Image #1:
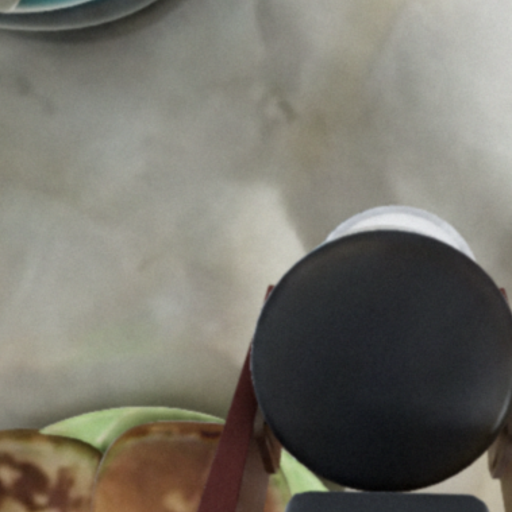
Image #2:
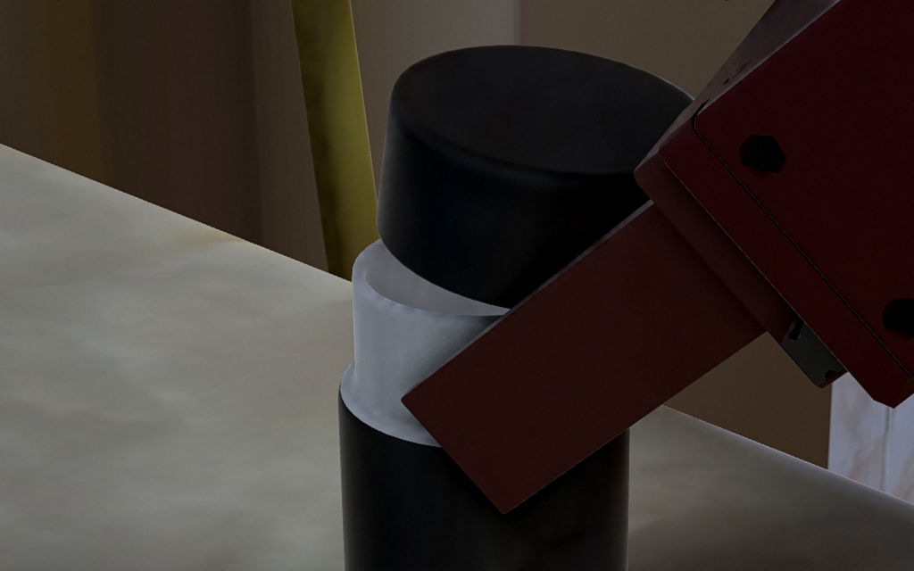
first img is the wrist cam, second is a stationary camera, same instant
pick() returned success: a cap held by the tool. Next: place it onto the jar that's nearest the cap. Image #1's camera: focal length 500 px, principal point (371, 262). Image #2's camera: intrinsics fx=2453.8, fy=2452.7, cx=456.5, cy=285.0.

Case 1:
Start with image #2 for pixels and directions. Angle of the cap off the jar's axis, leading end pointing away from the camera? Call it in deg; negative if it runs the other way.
4.1

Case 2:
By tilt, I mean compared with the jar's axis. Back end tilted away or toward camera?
toward

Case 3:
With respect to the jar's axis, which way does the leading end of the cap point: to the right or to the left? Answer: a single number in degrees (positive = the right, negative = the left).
-7.7

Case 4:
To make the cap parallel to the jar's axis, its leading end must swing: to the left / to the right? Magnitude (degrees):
7.7 deg right

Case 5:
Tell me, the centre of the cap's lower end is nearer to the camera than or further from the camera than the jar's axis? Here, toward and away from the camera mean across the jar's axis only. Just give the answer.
Nearer

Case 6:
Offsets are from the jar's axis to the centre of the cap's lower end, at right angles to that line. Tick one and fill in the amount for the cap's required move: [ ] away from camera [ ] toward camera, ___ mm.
Away from camera, 6.2 mm
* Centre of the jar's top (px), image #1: (395, 290)
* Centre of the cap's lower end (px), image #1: (384, 335)
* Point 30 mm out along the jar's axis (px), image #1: (405, 294)
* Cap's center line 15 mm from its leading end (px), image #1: (385, 355)
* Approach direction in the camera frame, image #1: [-0.01, 0.03, 1.00]
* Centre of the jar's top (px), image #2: (482, 265)
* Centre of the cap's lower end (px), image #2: (534, 237)
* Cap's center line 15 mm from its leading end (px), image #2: (547, 151)
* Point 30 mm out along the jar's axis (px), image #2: (480, 87)
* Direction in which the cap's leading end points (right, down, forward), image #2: [-0.12, 0.88, 0.47]
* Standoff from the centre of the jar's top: 7.2 mm
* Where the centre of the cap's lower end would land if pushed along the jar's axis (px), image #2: (535, 280)
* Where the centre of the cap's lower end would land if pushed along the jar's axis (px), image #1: (383, 332)

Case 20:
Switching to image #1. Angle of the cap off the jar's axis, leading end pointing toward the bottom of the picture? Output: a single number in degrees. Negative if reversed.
-8.6

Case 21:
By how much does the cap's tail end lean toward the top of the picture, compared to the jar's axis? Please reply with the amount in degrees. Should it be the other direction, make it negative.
-8.6

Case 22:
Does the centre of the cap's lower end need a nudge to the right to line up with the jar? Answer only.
Yes

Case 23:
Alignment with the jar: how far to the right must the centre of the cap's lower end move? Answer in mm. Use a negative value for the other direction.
3.0
